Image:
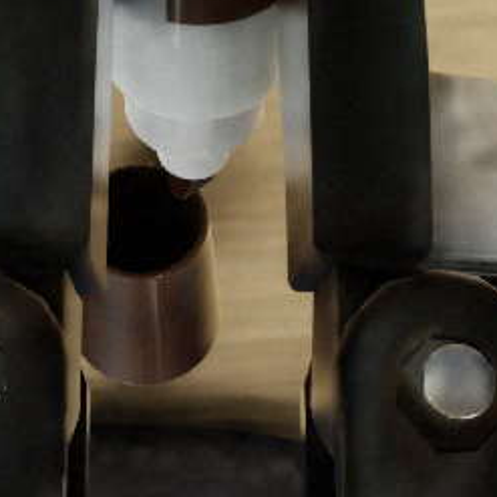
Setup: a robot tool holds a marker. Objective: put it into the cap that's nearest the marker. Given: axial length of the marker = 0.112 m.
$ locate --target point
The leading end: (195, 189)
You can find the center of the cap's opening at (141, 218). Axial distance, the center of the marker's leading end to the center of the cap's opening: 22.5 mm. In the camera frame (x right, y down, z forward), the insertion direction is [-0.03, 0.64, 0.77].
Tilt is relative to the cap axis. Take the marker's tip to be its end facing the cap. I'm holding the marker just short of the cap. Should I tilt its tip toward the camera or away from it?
Away from the camera.
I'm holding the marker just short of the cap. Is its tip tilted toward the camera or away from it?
Toward the camera.
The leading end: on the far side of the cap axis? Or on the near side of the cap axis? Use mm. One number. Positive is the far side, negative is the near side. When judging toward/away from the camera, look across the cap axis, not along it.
-11
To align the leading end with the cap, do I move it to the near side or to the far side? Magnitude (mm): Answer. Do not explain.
Far side, 11 mm
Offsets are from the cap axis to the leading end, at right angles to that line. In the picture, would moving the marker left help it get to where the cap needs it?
Yes
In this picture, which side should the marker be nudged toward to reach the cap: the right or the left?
It should be nudged toward the left.
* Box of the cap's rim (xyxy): [79, 167, 203, 272]
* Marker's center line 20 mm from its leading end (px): (199, 52)
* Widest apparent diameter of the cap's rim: 124 px
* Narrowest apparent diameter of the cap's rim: 105 px
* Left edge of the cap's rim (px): (79, 220)
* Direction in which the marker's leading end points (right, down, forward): [-0.04, 0.68, 0.73]
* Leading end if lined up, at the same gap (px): (136, 101)
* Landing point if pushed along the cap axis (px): (194, 302)
